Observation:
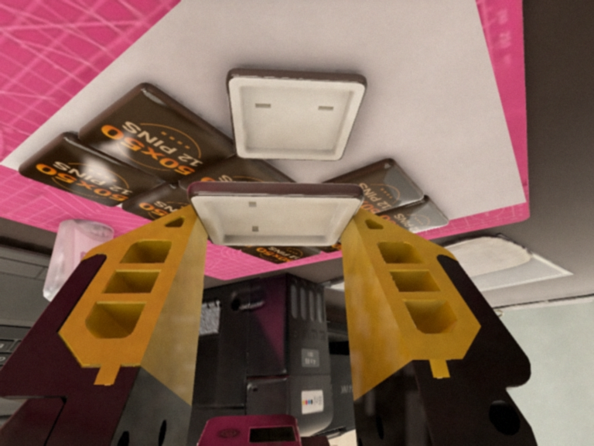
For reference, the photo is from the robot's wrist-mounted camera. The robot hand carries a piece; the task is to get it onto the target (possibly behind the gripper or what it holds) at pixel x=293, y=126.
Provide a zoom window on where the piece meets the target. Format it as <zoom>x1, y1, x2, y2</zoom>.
<zoom>130, 0, 480, 350</zoom>
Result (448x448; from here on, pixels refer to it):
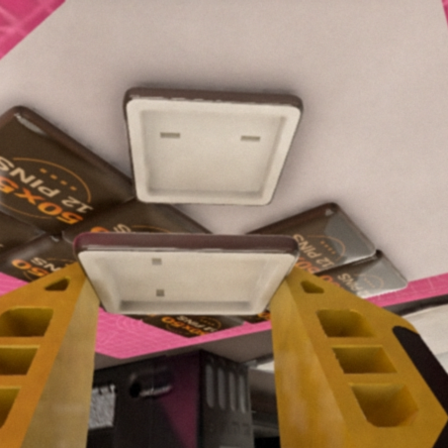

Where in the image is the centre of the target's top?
(209, 161)

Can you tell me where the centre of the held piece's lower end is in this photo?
(186, 267)

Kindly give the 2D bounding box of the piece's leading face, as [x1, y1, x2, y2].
[81, 225, 292, 295]

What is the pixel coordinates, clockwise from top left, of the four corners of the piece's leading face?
(81, 225), (292, 229), (258, 295), (110, 294)

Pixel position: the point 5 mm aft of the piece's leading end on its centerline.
(186, 284)

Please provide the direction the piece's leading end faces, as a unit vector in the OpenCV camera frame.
[-0.02, -0.94, 0.34]

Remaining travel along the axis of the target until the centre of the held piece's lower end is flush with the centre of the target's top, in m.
0.040 m

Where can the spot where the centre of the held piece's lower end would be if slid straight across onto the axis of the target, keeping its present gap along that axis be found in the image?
(211, 276)

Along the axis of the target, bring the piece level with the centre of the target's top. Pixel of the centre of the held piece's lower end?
(186, 148)

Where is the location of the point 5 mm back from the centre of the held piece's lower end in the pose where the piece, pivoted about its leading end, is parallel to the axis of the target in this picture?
(186, 284)

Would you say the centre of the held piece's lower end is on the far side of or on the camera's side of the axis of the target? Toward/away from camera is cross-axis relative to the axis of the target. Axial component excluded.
Camera's side

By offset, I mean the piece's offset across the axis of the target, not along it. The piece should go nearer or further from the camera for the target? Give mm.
Further, 6 mm.

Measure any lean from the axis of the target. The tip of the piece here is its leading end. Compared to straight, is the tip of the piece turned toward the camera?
Yes
